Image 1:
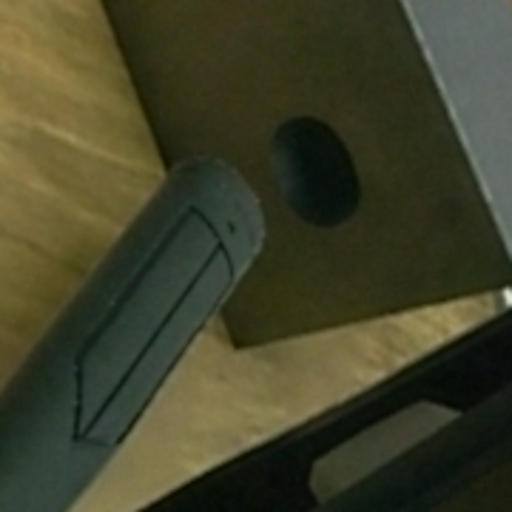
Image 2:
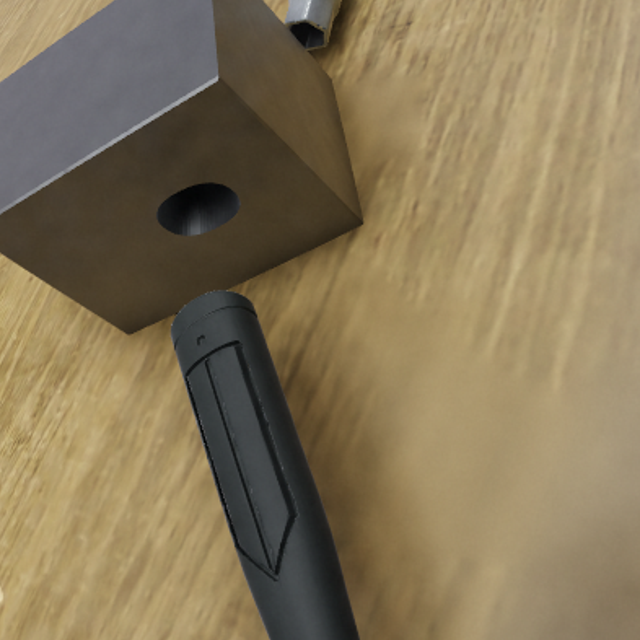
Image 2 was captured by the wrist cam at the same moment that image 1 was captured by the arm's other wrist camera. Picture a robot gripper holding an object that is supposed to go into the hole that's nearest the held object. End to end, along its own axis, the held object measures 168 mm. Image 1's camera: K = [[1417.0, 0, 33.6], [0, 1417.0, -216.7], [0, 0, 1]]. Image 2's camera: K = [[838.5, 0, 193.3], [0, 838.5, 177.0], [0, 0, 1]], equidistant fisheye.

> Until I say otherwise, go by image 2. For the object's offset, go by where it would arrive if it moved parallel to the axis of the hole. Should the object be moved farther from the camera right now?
No
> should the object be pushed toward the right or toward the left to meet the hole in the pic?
toward the left
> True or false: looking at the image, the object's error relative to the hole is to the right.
True
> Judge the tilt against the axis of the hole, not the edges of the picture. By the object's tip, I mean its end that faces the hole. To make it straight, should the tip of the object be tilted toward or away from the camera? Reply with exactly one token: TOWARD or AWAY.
TOWARD
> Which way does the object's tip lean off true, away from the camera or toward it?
Away
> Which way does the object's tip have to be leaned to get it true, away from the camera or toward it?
Toward
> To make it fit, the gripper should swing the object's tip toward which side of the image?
Right
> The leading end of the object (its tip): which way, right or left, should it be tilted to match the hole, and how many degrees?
Right, 11.1°
